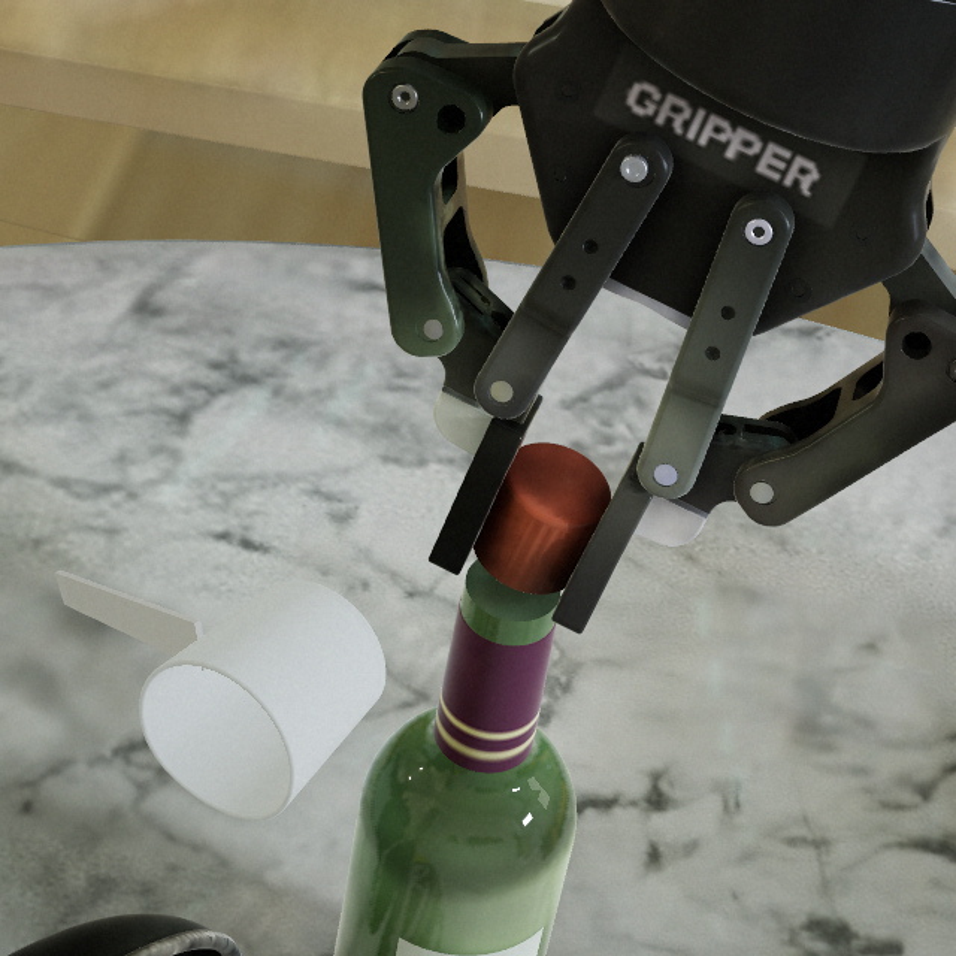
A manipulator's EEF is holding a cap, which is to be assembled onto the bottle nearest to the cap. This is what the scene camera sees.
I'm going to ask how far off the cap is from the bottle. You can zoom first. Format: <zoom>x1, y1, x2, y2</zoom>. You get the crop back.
<zoom>390, 420, 610, 640</zoom>
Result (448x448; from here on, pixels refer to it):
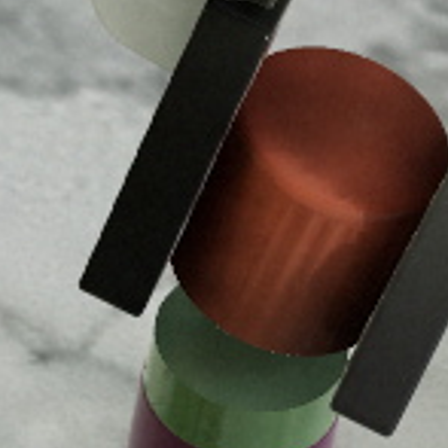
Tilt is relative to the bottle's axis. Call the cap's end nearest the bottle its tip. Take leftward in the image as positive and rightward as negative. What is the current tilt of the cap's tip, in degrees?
10°
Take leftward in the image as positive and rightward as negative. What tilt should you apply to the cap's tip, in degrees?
-10°
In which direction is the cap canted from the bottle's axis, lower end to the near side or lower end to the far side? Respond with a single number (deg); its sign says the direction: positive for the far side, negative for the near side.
0
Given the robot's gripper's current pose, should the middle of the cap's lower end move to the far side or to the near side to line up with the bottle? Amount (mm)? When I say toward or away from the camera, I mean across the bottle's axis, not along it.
near side, 1.5 mm
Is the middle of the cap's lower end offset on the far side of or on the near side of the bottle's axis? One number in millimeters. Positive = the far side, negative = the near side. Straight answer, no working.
1.5
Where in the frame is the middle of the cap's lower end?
(277, 268)
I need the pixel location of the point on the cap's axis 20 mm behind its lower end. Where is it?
(338, 140)
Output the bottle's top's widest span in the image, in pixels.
199 px
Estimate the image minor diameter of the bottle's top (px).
143 px
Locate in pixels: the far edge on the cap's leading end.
(293, 188)
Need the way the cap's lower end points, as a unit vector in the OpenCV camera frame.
[-0.30, 0.66, 0.69]
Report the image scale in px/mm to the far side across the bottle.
7.0
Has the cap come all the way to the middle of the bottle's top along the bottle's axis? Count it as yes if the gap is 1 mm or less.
no
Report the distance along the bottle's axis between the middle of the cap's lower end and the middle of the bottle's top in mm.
9.2 mm
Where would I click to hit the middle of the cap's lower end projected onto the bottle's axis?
(263, 276)
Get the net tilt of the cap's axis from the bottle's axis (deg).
10°
